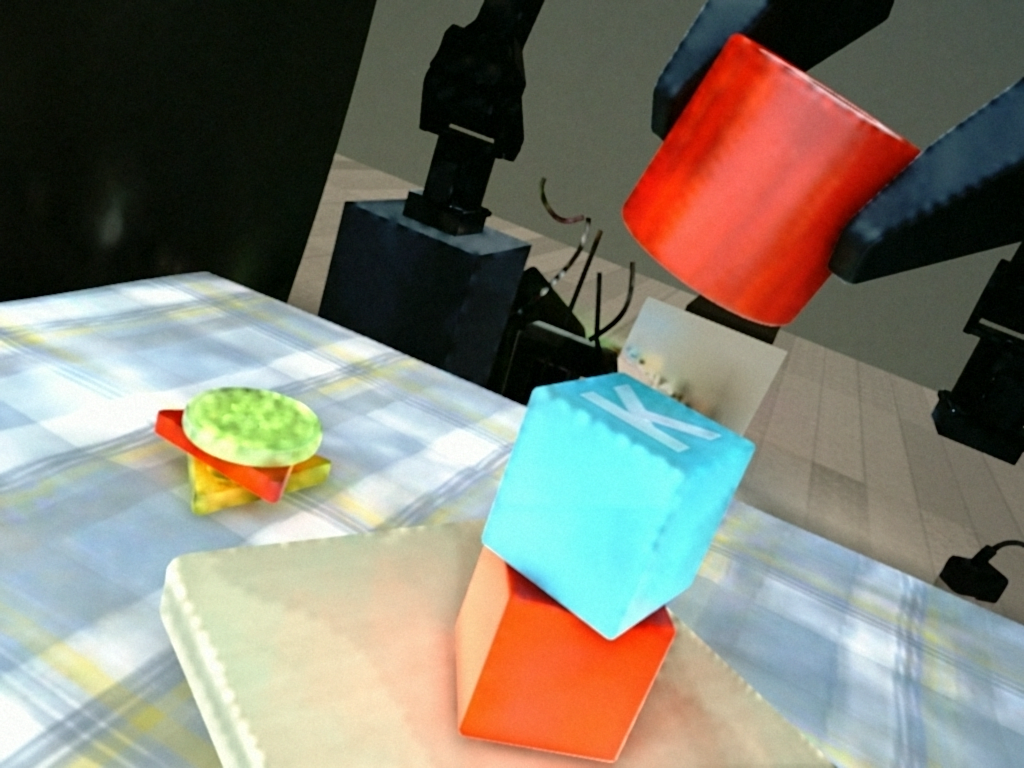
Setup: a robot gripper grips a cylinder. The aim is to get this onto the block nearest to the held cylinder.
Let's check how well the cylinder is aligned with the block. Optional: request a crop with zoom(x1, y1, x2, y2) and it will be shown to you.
zoom(410, 0, 990, 580)
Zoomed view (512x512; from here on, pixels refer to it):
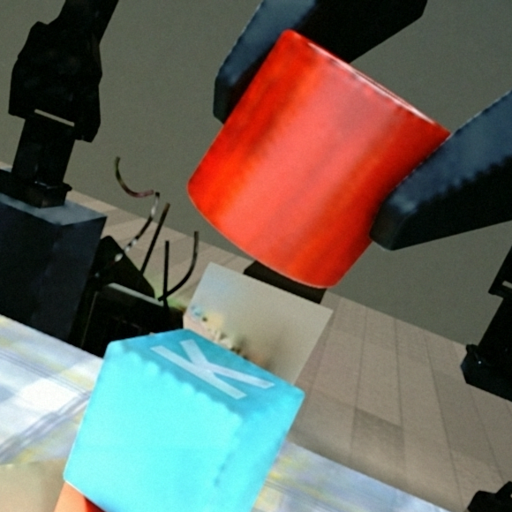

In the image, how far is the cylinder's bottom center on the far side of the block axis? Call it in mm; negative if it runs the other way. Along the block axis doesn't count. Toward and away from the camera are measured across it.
-3

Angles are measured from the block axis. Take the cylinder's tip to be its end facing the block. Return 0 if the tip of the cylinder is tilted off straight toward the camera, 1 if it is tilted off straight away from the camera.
1

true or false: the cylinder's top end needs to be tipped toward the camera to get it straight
false

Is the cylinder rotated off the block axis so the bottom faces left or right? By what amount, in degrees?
left, 14°

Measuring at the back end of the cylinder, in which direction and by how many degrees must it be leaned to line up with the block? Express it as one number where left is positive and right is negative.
+14°

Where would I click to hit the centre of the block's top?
(211, 367)

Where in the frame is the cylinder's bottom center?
(261, 233)

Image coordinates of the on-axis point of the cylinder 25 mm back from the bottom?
(356, 101)

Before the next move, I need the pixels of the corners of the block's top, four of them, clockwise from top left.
(106, 340), (187, 326), (309, 392), (242, 421)

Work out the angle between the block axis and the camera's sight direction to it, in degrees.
71°

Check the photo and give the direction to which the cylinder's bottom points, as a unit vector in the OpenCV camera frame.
[-0.47, 0.74, 0.48]

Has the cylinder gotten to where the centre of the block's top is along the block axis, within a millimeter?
no

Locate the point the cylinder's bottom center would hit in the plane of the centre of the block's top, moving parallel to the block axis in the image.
(205, 370)
